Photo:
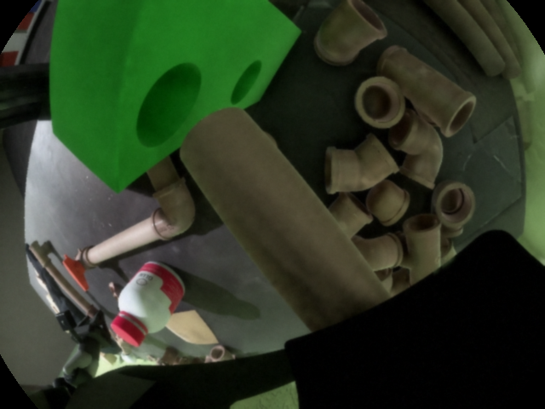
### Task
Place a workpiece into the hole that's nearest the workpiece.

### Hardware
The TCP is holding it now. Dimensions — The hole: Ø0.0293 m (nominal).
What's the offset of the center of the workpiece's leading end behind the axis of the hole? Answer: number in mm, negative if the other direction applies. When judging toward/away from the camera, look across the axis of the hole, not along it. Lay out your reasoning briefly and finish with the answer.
Leading end at (214, 137), hole at (171, 106)
Gap along the axis ≈ 15.7 mm
Pushed straight in, it lands at (178, 115)
Its miss has a component of 11.1 px away from the viewer
Scale that way ≈ 1.39 px/mm
Offset = 11.1 / 1.39 = 8.0 mm
=> 8.0
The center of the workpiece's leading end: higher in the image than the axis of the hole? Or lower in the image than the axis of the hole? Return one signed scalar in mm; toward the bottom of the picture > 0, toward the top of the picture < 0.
1.4
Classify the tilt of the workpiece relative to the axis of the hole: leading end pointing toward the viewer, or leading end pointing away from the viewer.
away
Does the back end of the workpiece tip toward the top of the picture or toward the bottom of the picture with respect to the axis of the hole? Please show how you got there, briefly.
Leading end at (214, 137)
50 mm back along its center line: (312, 264)
If it were straight, that would be at (338, 219)
The difference has a component of 46.5 px toward the bottom of the picture
At about 3.14 px/mm, that's 46.5 / 3.14 = 14.8 mm
Its back end leans asin(14.8 / 50) = 17° that way, so its leading end points toward the top of the picture
=> down
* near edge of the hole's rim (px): (148, 92)
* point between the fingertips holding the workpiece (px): (380, 329)
